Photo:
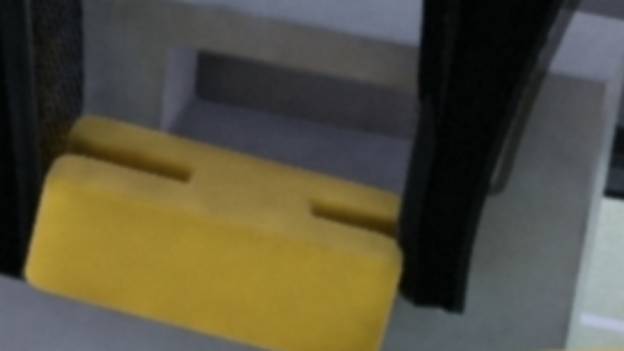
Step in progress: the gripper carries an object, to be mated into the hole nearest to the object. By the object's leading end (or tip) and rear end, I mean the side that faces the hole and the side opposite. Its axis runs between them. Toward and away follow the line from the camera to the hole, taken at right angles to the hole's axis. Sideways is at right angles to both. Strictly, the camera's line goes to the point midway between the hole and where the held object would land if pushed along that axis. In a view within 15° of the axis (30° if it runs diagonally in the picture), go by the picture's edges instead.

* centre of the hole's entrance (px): (324, 126)
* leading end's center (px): (233, 203)
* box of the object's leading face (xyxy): [59, 109, 409, 295]
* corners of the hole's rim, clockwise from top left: (168, 42), (498, 106), (481, 211), (158, 146)
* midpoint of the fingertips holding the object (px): (229, 257)
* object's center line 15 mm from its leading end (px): (218, 252)
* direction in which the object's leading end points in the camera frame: [0.10, -0.31, 0.94]
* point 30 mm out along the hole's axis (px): (252, 249)
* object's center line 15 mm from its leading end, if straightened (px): (192, 268)
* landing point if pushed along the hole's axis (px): (272, 140)

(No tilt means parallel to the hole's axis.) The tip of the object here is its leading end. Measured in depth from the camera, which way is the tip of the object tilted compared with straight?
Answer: Away from the camera

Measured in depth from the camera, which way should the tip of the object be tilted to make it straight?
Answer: Toward the camera

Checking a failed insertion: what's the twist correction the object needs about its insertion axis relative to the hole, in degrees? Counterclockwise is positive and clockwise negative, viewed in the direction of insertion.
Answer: 7°

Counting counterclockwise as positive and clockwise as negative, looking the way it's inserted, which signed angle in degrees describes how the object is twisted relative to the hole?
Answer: -7°

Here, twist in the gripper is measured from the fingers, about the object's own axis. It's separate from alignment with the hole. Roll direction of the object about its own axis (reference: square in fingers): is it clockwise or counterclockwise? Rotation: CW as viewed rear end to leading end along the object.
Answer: clockwise

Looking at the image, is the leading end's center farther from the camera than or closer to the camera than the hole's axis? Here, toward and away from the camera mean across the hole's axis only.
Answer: farther

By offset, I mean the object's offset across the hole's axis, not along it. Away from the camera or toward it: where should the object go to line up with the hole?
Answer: Toward it

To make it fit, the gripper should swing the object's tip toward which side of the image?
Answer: Right

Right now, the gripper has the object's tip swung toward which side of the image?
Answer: Left
